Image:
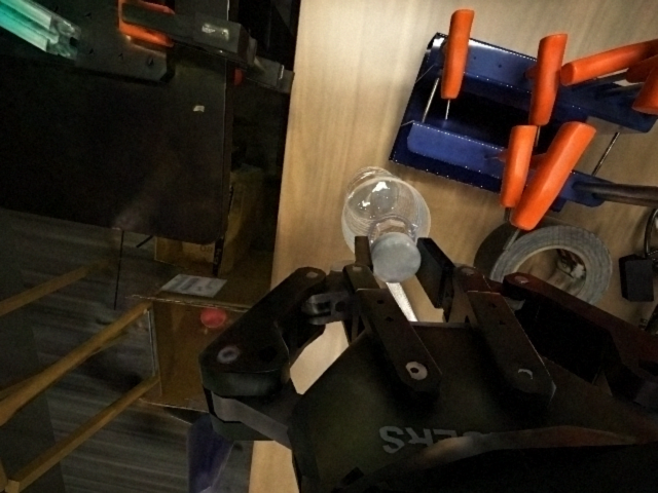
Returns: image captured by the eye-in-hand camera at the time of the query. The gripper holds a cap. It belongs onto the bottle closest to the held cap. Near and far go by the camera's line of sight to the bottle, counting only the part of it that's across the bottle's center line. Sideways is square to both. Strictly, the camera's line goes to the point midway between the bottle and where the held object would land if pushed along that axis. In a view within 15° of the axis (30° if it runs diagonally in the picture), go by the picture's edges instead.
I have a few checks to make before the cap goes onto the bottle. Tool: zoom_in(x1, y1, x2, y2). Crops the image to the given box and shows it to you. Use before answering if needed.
zoom_in(340, 190, 450, 300)
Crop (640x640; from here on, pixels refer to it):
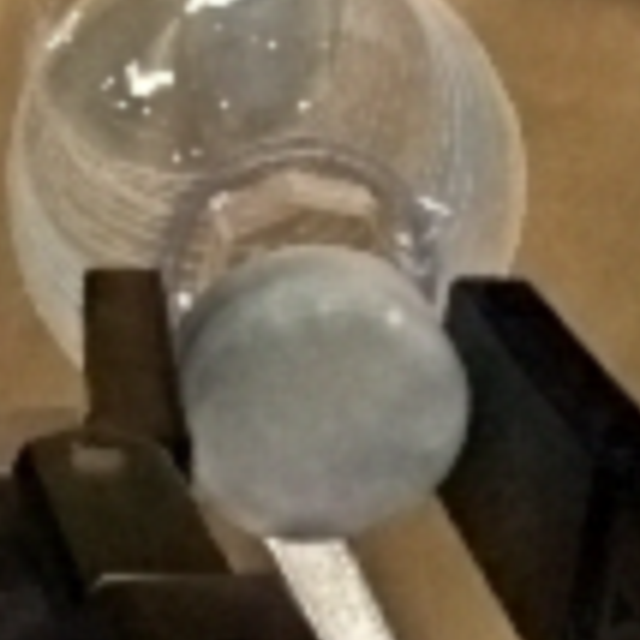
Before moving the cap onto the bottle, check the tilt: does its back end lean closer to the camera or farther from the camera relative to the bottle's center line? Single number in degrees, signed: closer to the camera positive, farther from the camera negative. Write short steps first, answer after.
If it were straight, the cap would be seen about 22° from end-on
It's seen about 33° from end-on
Its back end leans 33 - 22 = 11° farther from the camera, so its leading end points closer to the camera
Answer: -11
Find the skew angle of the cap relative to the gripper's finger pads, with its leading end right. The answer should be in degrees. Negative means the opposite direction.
-1
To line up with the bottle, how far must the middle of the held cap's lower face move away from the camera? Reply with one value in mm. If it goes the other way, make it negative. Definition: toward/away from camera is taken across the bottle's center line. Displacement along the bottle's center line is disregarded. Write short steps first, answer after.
Leading end at (301, 370), bottle at (308, 294)
Gap along the axis ≈ 12.2 mm
Pushed straight on, it lands at (287, 327)
Its miss has a component of 25.2 px farther from the camera
Scale that way ≈ 9.32 px/mm
Offset = 25.2 / 9.32 = 2.7 mm
Answer: -2.7
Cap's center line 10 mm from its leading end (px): (320, 427)
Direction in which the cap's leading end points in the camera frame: [0.02, -0.50, 0.87]
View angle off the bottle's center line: 19°
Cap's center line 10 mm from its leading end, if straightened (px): (314, 409)
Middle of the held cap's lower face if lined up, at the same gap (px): (324, 334)
